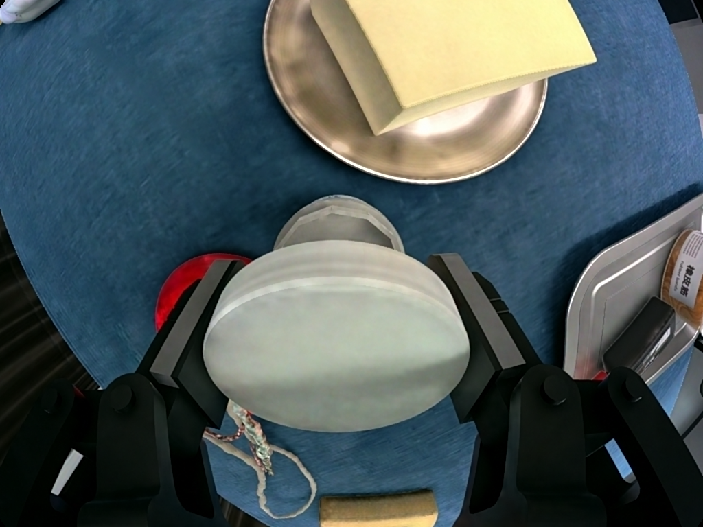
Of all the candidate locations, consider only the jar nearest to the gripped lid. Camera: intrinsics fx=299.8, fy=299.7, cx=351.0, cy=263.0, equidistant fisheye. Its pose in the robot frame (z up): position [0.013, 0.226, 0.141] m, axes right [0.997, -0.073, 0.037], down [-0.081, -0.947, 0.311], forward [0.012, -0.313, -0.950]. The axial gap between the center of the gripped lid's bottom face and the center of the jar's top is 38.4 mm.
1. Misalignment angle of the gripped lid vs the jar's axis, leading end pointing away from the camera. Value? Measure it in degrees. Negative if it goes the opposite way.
-19

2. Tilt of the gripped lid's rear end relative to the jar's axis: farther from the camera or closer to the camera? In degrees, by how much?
19° farther

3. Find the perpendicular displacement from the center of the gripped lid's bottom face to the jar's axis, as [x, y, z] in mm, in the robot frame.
[0.2, 0.2, 0.0]

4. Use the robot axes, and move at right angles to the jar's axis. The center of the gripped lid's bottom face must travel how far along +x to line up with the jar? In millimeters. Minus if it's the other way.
0

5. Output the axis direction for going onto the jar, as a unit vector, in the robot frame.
[0.00, 0.00, -1.00]

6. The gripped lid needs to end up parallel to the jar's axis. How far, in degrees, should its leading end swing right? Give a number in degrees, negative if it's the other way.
1

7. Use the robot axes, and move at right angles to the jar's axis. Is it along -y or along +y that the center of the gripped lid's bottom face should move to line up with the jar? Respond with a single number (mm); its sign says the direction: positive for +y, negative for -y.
0
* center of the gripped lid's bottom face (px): (336, 342)
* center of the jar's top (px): (338, 278)
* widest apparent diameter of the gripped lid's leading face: 239 px
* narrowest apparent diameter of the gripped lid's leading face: 159 px
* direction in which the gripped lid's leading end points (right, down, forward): [-0.04, -0.60, 0.80]
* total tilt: 19°
